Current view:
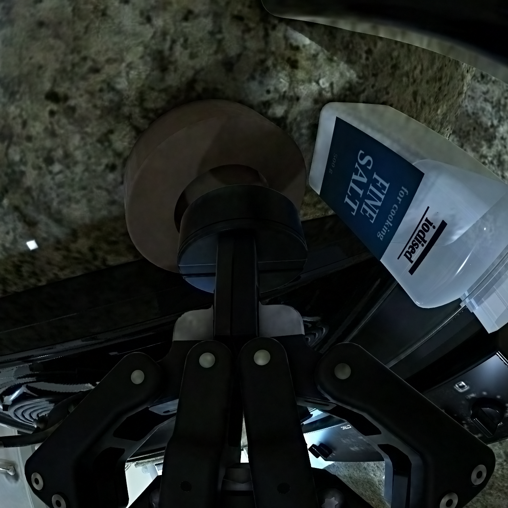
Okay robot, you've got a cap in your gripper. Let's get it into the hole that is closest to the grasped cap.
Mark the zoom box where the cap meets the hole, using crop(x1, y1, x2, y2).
crop(130, 80, 360, 310)
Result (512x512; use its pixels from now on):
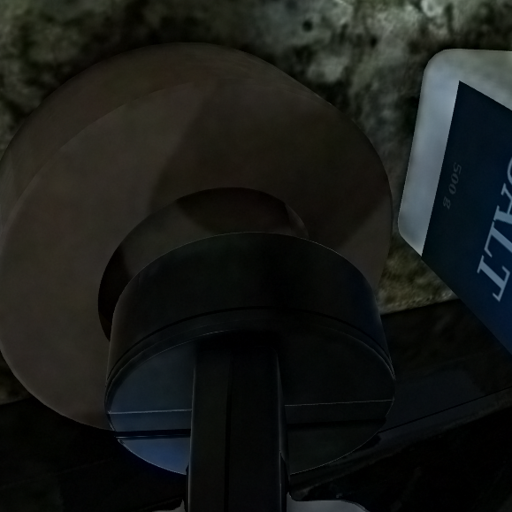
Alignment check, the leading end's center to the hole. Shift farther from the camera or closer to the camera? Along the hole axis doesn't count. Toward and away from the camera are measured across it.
farther
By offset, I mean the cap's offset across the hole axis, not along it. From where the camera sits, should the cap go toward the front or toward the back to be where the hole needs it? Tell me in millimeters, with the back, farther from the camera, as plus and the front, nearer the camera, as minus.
+7 mm
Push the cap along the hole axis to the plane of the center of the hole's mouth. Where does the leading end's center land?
(207,266)
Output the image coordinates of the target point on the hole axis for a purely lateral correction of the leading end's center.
(247,355)
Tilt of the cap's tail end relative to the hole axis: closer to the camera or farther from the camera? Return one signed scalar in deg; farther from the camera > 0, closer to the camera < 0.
0
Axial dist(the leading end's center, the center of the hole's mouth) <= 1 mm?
no
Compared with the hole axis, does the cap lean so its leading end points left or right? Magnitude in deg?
20° right
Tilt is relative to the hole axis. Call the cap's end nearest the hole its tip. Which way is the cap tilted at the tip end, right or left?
Right
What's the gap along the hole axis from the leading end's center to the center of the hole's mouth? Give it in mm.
24 mm
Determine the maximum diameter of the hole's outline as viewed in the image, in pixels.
227
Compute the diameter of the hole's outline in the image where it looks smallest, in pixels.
169
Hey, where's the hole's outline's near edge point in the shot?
(161,207)
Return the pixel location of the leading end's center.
(245,330)
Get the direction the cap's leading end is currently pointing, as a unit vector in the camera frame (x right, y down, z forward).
[-0.09, -0.83, 0.55]
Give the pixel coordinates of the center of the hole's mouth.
(210,289)
